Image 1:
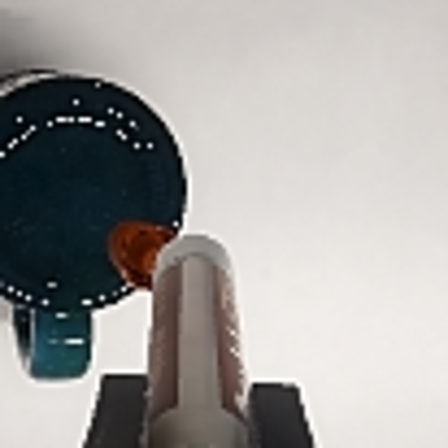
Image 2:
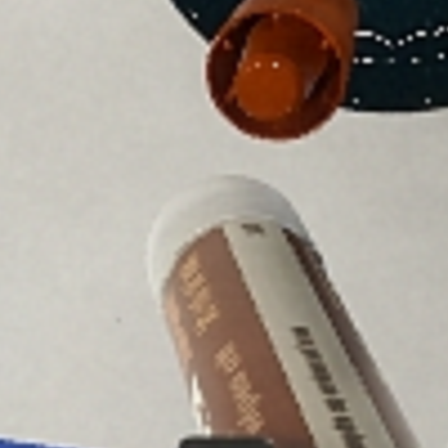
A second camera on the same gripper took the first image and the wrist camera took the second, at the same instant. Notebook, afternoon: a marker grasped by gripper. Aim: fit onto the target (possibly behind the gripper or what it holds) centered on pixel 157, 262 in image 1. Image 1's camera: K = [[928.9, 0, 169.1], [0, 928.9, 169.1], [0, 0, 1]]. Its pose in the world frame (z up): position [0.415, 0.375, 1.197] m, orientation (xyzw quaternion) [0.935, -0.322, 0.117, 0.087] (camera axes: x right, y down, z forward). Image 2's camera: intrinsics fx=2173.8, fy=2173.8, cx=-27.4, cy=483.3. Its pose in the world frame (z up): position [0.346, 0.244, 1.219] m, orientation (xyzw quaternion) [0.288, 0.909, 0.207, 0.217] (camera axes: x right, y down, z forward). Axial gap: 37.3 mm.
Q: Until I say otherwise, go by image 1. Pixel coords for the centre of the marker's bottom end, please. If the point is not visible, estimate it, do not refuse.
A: (194, 270)
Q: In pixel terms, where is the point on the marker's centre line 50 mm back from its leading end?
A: (195, 365)
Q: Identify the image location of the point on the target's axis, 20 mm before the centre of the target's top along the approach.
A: (178, 277)
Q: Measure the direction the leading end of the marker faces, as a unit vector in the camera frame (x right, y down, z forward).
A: [0.02, -0.22, 0.97]
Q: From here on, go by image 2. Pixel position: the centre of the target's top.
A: (268, 90)
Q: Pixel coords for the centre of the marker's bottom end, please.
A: (225, 251)
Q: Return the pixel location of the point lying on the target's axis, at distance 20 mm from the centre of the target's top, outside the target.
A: (240, 150)
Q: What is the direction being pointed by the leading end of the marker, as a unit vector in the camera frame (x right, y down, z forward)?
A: [-0.02, -0.39, 0.92]
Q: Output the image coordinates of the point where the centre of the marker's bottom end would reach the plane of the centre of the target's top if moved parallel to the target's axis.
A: (278, 129)
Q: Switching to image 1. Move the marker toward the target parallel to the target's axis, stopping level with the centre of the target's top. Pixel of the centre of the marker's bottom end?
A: (151, 243)
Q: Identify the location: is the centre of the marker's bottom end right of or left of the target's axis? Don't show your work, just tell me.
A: left
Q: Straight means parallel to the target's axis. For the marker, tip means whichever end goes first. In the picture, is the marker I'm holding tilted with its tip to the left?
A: No
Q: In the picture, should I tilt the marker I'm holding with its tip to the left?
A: Yes
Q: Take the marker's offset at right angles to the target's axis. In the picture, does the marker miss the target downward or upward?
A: It misses upward in the picture.
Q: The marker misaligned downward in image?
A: No
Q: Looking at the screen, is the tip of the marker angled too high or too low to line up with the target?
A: Too high
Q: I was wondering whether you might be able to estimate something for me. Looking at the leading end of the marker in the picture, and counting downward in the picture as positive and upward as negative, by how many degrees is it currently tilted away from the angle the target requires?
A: -8°
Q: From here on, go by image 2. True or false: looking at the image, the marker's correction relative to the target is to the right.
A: False
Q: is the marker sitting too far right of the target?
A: yes
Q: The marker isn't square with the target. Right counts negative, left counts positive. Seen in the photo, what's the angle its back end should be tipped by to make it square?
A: 13°
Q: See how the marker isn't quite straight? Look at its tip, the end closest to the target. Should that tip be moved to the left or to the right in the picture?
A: Right
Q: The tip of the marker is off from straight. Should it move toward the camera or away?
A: toward
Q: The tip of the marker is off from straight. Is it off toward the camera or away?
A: away
